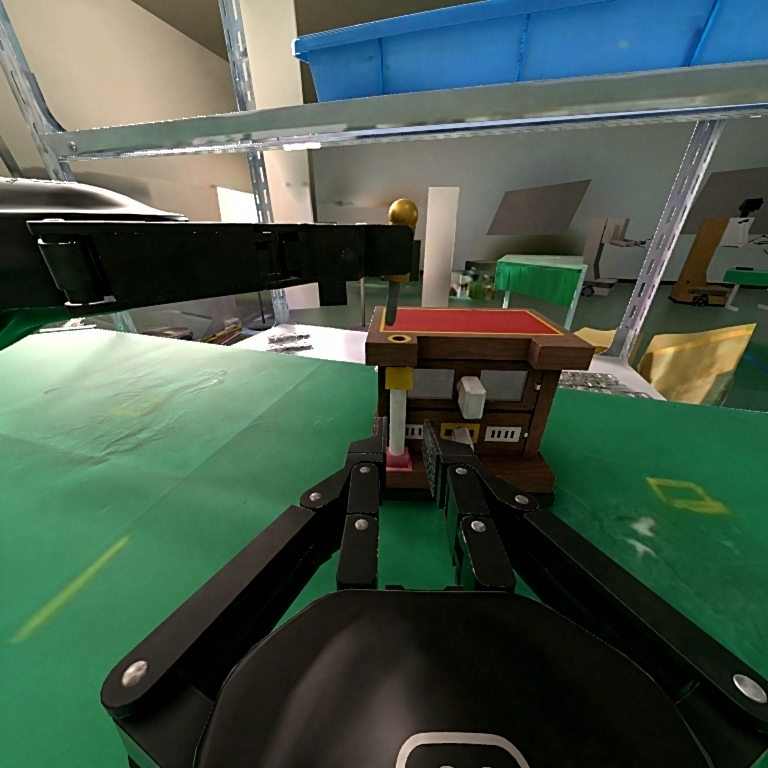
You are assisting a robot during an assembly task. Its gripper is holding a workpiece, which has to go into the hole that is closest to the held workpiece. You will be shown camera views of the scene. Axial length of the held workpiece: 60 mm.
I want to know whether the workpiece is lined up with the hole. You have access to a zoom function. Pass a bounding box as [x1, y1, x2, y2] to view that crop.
[330, 280, 430, 380]
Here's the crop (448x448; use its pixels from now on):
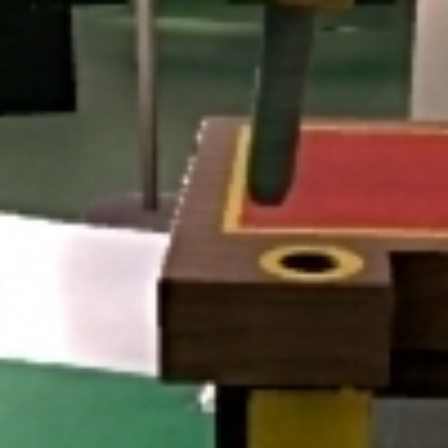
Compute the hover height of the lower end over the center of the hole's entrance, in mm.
9
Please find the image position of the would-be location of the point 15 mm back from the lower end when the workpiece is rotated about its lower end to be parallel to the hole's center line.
(267, 78)
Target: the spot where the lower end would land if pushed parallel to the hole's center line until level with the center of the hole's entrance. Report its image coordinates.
(264, 270)
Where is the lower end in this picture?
(265, 203)
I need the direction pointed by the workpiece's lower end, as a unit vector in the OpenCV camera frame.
[-0.12, 0.89, 0.43]
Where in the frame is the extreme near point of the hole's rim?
(311, 271)
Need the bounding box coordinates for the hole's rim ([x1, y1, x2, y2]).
[283, 253, 339, 271]
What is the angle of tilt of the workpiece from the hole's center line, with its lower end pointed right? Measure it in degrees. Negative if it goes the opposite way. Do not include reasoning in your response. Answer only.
-6
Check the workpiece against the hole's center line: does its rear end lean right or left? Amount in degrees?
6 degrees right
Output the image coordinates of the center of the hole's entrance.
(311, 262)
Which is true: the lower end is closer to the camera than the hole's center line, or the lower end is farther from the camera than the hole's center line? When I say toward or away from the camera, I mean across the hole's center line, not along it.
closer
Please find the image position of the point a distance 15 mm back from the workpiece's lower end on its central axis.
(282, 78)
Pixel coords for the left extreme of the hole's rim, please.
(282, 261)
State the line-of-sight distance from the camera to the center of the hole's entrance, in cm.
17.8 cm
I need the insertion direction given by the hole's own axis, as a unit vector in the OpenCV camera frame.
[-0.01, 0.89, 0.45]
